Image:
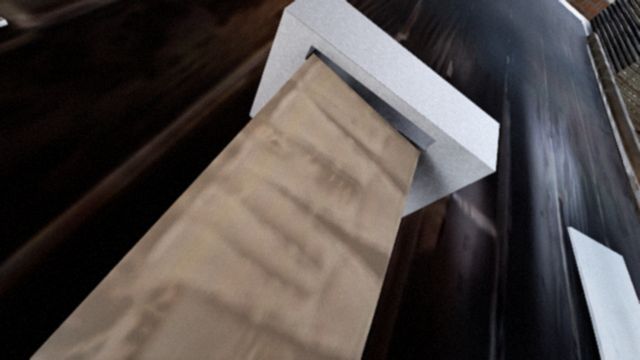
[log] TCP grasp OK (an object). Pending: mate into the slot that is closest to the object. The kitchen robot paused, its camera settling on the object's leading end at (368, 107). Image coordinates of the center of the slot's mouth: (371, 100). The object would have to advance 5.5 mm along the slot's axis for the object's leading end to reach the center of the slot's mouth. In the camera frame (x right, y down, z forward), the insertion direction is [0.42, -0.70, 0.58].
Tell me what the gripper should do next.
Twist the object 7 deg counterclockwise, as seen from its back end. Then slide it straight in.

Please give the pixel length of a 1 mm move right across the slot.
2.2

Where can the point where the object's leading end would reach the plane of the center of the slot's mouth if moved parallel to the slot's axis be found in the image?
(372, 100)

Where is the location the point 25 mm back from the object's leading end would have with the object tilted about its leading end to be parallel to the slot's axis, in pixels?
(347, 142)
